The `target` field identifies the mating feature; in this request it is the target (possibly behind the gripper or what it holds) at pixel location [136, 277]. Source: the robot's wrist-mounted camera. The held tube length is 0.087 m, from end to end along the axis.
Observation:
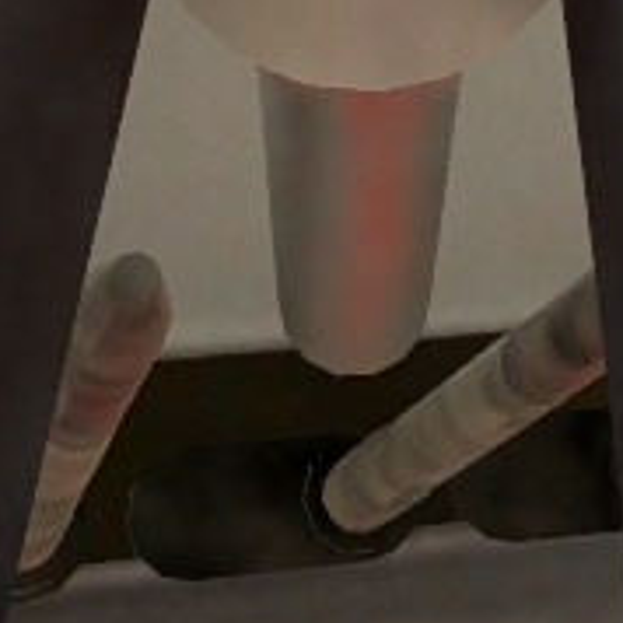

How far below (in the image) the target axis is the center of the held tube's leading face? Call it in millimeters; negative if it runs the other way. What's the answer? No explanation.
+1.8
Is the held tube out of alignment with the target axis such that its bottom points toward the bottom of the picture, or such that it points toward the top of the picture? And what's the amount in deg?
Down, 3°
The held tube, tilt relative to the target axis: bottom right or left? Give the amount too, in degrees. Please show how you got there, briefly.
Bottom at (354, 298)
50 mm back along its center line: (361, 29)
If it were straight, that would be at (544, 82)
The difference has a component of 178.7 px left
At about 17.01 px/mm, that's 178.7 / 17.01 = 10.5 mm
Its back end leans asin(10.5 / 50) = 12° that way, so its bottom points right
So: Right, 12°
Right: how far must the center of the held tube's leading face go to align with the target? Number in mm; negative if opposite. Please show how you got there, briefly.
Bottom at (354, 298), target at (136, 277)
Gap along the axis ≈ 4.9 mm
Pushed straight on, it lands at (341, 313)
Its miss has a component of 206.9 px right
Scale that way ≈ 12.22 px/mm
Offset = 206.9 / 12.22 = 16.9 mm
So: -16.9
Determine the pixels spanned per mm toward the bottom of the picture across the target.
12.5
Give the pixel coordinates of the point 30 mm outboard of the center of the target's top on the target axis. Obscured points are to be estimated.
(189, 161)
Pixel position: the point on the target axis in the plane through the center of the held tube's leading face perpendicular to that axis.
(143, 261)
